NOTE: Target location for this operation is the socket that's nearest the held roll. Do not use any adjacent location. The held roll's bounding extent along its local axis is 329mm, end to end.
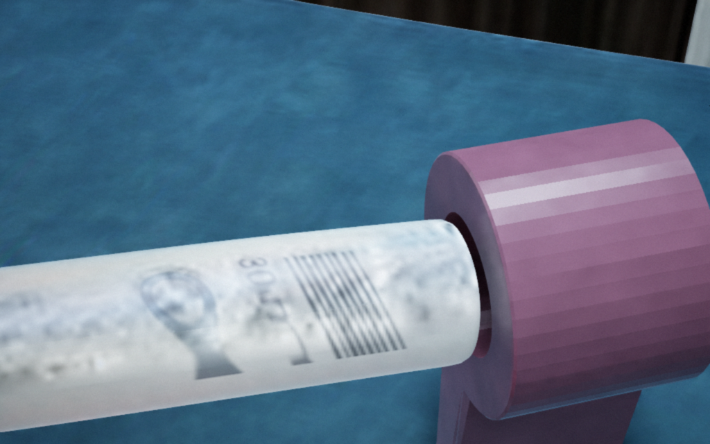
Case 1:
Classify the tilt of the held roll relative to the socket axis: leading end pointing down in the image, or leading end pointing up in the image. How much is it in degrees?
Down, 3°

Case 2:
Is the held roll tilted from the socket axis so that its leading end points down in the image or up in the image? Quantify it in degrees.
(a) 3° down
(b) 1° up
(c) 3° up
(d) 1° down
a

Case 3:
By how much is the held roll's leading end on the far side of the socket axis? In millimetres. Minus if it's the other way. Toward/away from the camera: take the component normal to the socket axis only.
-14.7

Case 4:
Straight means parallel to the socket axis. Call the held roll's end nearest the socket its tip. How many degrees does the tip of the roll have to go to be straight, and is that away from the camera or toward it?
4°, toward the camera

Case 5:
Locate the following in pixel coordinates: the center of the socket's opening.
[465, 286]

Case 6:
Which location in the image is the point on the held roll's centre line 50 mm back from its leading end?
[254, 315]

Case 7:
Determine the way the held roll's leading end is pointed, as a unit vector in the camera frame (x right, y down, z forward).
[0.96, -0.10, 0.28]

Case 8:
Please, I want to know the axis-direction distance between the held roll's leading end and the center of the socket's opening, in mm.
6.8 mm

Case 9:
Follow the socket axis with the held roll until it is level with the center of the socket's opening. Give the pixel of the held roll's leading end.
[482, 285]
